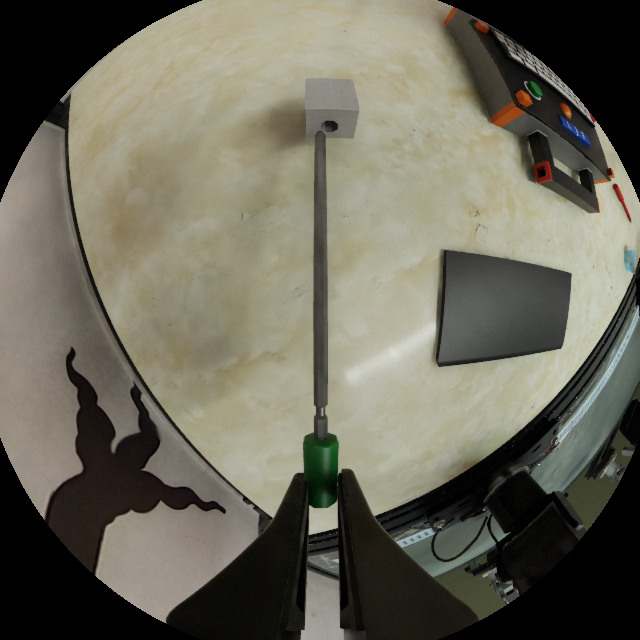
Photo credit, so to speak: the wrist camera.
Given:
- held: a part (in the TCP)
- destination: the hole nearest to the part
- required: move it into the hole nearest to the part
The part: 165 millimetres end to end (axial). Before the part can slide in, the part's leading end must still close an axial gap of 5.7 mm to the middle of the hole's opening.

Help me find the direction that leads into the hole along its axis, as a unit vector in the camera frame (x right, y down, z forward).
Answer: [-0.02, -1.00, 0.03]
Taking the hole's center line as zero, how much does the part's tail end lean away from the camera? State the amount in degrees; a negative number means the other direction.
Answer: -1
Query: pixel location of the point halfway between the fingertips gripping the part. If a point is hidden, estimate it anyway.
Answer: (320, 482)
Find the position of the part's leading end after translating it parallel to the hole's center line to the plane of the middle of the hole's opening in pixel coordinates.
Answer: (319, 124)
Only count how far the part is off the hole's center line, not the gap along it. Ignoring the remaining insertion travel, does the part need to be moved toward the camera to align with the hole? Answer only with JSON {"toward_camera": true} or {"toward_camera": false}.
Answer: {"toward_camera": false}
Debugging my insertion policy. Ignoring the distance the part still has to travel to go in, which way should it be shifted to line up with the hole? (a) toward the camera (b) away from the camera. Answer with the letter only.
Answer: b
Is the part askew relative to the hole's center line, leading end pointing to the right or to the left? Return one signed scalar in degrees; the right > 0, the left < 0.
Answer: 1
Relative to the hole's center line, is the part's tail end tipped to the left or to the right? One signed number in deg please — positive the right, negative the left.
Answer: -1
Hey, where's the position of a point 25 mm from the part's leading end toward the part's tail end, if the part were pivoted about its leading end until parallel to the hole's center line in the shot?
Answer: (321, 168)
